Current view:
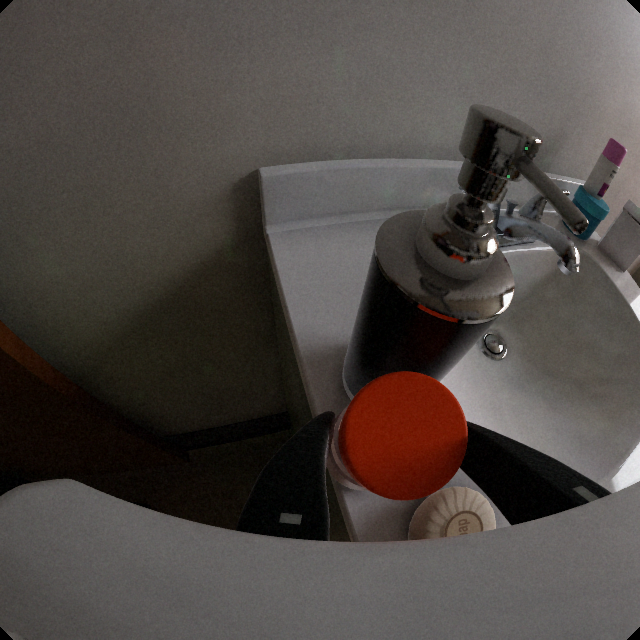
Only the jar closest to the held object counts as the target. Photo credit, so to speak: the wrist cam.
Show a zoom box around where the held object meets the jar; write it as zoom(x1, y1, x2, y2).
zoom(310, 330, 530, 550)
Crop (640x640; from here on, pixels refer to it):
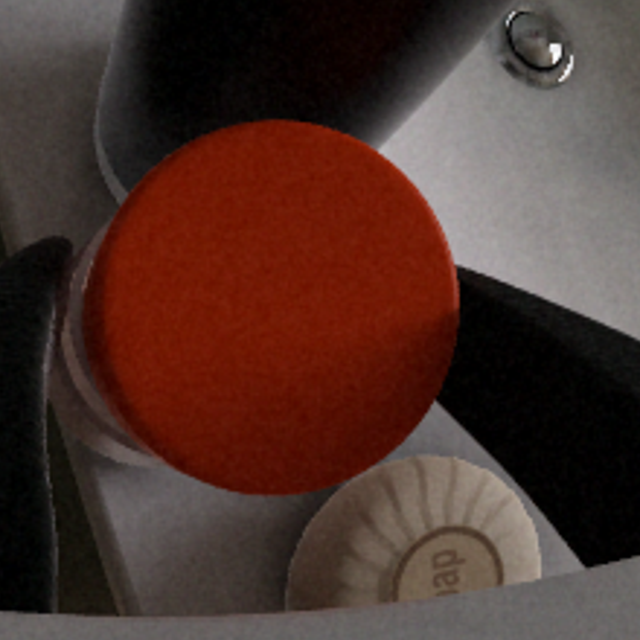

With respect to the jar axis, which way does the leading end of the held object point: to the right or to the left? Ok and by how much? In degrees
right, 2°

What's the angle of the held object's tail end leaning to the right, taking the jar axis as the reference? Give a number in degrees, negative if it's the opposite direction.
-2

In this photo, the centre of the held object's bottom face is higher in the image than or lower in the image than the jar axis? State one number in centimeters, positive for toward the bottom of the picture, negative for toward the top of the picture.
0.61

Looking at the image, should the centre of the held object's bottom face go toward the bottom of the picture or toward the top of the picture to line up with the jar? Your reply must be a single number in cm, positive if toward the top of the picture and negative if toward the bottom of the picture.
0.61

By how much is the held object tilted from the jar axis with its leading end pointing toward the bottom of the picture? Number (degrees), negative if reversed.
-7

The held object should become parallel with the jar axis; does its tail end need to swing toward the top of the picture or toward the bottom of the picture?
up
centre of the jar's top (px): (204,312)
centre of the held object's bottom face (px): (256,314)
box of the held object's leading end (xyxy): [82, 149, 415, 486]
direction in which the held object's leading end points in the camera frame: [-0.01, 0.46, 0.89]
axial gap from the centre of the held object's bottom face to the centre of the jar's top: 2.54 cm
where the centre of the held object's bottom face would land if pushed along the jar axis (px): (217,343)
